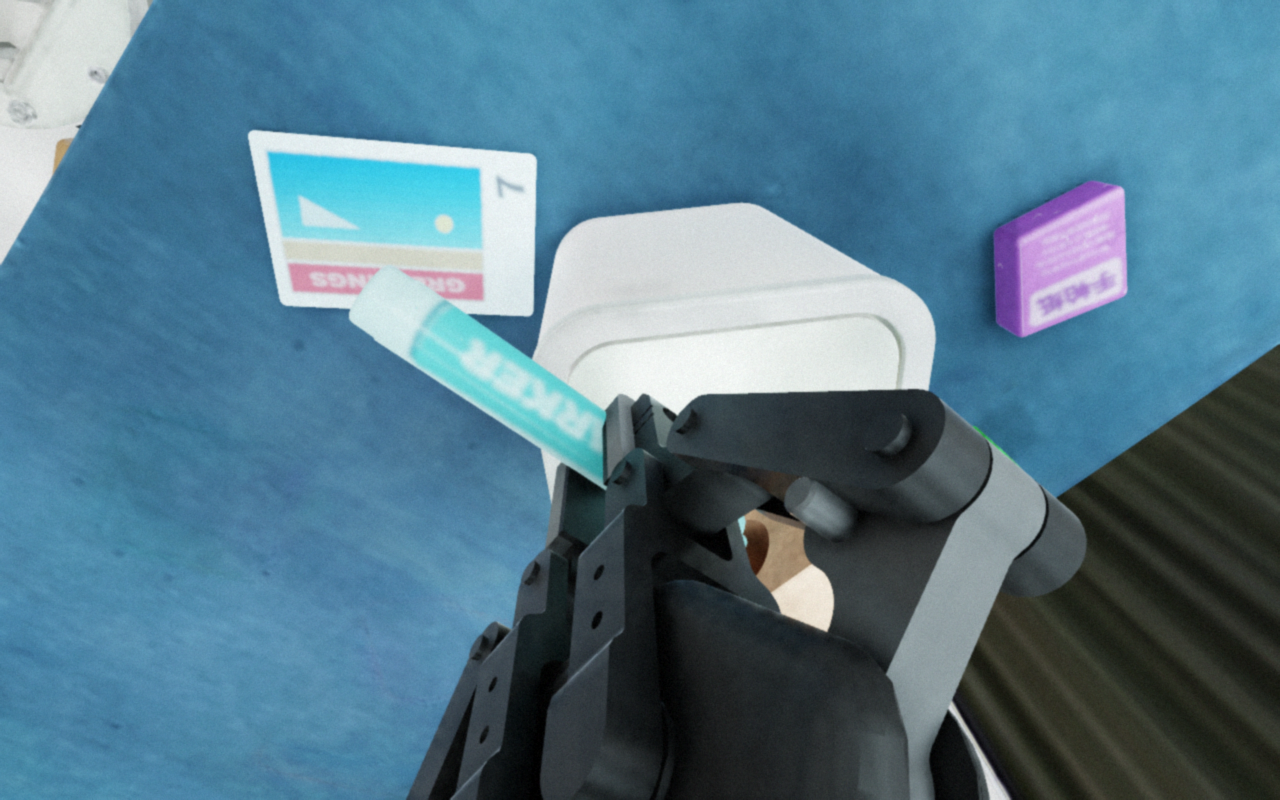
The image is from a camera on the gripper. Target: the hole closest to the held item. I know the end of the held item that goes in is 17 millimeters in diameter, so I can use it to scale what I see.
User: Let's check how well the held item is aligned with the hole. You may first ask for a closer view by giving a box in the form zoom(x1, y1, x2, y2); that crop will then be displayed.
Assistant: zoom(670, 460, 820, 610)
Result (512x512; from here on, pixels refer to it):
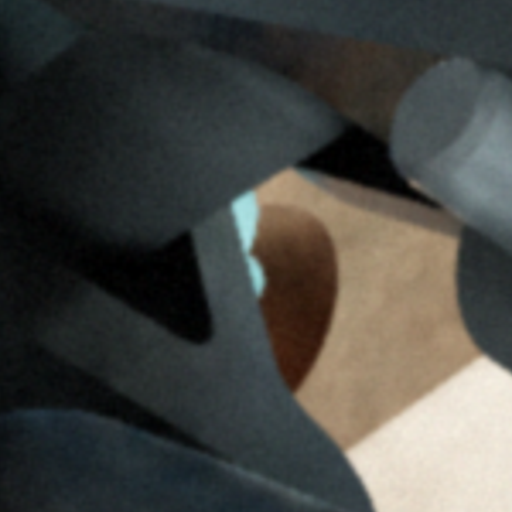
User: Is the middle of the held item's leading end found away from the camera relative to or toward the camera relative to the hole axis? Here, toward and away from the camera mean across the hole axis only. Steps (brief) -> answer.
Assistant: Leading end at (257, 291), hole at (238, 323)
Gap along the axis ≈ 1.3 mm
Pushed straight in, it lands at (268, 298)
Its miss has a component of 13.5 px toward the camera
Scale that way ≈ 7.47 px/mm
Offset = 13.5 / 7.47 = 1.8 mm
Final answer: Toward
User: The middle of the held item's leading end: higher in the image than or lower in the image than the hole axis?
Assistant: Higher
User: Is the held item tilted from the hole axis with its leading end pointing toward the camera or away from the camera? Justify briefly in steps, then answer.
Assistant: If it were straight, the held item would be seen about 54° from end-on
It's seen about 59° from end-on
Its back end leans 59 - 54 = 5° away from the camera, so its leading end points toward the camera
Final answer: Toward
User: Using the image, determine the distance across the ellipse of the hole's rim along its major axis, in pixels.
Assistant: 267 px
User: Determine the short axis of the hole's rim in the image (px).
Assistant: 163 px
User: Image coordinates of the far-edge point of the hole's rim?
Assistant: (173, 280)
